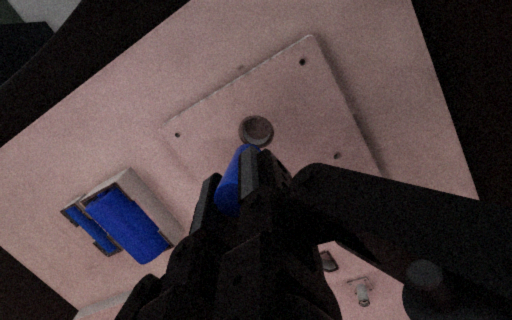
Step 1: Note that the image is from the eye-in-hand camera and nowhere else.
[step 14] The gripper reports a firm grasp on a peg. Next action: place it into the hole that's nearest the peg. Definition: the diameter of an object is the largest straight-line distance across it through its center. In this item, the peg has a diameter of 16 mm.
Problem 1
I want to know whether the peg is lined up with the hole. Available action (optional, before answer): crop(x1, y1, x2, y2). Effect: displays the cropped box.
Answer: crop(200, 80, 340, 220)
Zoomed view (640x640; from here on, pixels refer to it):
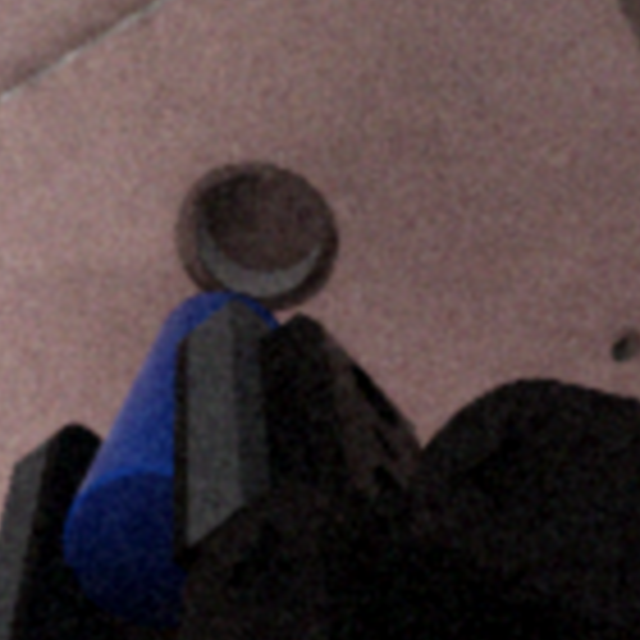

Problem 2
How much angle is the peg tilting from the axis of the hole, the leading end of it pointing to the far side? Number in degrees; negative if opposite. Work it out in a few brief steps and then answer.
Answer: Leading end at [222, 352]
30 mm back along its center line: [186, 457]
If it were straight, that would be at [179, 490]
The difference has a component of 32.8 px to the near side
At about 8.35 px/mm, that's 32.8 / 8.35 = 3.9 mm
Its tail end leans asin(3.9 / 30) = 7° that way, so its leading end points to the far side
Answer: +7

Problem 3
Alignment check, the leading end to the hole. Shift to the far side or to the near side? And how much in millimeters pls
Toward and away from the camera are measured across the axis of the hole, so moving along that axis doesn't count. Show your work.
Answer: Leading end at [222, 352], hole at [256, 241]
Gap along the axis ≈ 26.7 mm
Pushed straight in, it lands at [250, 263]
Its miss has a component of 22.2 px to the far side
Scale that way ≈ 6.69 px/mm
Offset = 22.2 / 6.69 = 3.3 mm
Answer: 3.3 mm to the near side
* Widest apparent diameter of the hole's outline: 124 px
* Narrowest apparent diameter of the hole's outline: 113 px
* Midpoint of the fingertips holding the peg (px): [192, 479]
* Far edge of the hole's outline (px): [240, 295]
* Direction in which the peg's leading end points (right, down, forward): [0.10, -0.35, 0.93]
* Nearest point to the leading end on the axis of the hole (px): [229, 329]
